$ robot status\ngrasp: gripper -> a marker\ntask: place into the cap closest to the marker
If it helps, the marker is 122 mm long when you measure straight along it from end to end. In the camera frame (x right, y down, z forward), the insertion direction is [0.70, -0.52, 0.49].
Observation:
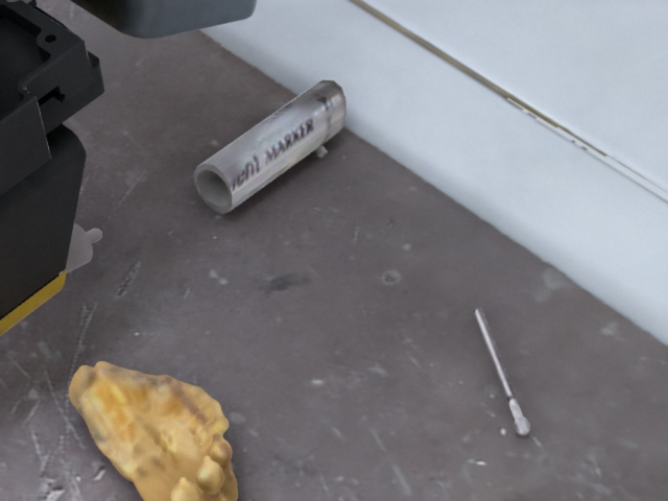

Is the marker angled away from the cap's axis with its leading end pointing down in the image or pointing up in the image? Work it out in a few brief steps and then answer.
Leading end at (100, 232)
10 mm back along its center line: (71, 246)
If it were straight, that would be at (70, 252)
The difference has a component of 5.2 px up in the image
At about 4.0 px/mm, that's 5.2 / 4.0 = 1.3 mm
Its rear end leans asin(1.3 / 10) = 7° that way, so its leading end points down in the image
=> Down
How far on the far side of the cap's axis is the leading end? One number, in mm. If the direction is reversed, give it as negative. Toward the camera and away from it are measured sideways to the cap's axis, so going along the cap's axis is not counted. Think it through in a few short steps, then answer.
Leading end at (100, 232), cap at (213, 188)
Gap along the axis ≈ 35.3 mm
Pushed straight in, it lands at (202, 161)
Its miss has a component of 6.0 px towards the camera
Scale that way ≈ 1.77 px/mm
Offset = 6.0 / 1.77 = 3.4 mm
=> -3.4
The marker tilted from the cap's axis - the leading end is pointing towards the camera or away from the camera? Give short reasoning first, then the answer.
If it were straight, the marker would be seen about 65° from end-on
It's seen about 55° from end-on
Its rear end leans 65 - 55 = 10° towards the camera, so its leading end points away from the camera
=> Away
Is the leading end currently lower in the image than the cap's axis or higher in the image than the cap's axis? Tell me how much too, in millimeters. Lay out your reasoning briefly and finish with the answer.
Leading end at (100, 232), cap at (213, 188)
Gap along the axis ≈ 35.3 mm
Pushed straight in, it lands at (202, 161)
Its miss has a component of 27.9 px up in the image
Scale that way ≈ 3.83 px/mm
Offset = 27.9 / 3.83 = 7.3 mm
=> Higher, 7.3 mm
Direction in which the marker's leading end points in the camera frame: [0.68, -0.36, 0.64]
